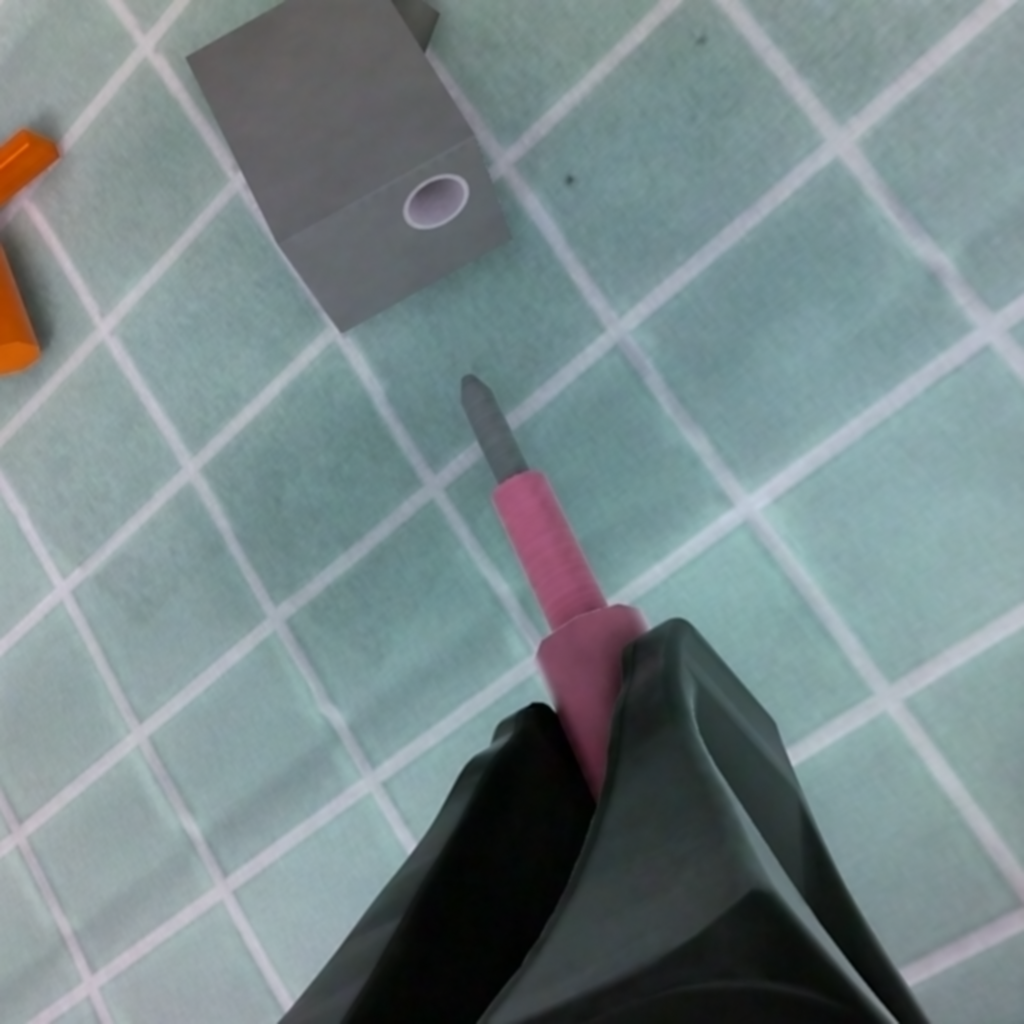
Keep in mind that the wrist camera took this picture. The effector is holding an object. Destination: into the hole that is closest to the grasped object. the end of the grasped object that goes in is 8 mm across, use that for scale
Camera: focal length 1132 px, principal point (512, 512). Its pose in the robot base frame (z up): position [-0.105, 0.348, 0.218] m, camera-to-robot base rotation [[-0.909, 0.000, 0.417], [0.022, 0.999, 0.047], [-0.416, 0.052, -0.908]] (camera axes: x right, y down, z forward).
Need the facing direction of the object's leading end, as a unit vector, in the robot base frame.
[0.52, -0.81, -0.28]
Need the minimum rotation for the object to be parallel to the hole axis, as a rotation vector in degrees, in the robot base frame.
[-2, -2, 2]
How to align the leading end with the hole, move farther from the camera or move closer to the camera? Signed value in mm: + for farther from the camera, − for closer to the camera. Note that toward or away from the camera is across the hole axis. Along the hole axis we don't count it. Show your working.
Leading end at (467, 377), hole at (436, 202)
Gap along the axis ≈ 34.5 mm
Pushed straight in, it lands at (374, 208)
Its miss has a component of 26.0 px closer to the camera
Scale that way ≈ 4.25 px/mm
Offset = 26.0 / 4.25 = 6.1 mm
=> +6.1
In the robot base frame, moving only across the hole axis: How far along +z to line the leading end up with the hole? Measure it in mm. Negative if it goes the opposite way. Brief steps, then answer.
Move right ≈ 9.0 mm, along [-0.81, -0.48, -0.34]
Move farther from the camera ≈ 6.1 mm, along [0.16, 0.38, -0.91]
z: 9.0 × -0.34 + 6.1 × -0.91 = -8.6 mm
=> -8.6
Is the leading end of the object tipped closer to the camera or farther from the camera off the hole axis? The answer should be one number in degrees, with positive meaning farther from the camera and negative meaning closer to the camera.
+2
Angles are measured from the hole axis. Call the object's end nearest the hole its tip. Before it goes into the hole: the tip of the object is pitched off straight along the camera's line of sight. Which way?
Away from the lens
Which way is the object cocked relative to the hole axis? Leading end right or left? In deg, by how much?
Right, 3°
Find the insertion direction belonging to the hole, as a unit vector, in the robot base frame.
[0.56, -0.79, -0.23]
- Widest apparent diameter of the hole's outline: 61 px
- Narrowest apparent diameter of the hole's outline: 40 px
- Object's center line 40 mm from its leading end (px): (580, 619)
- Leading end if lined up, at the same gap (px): (531, 365)
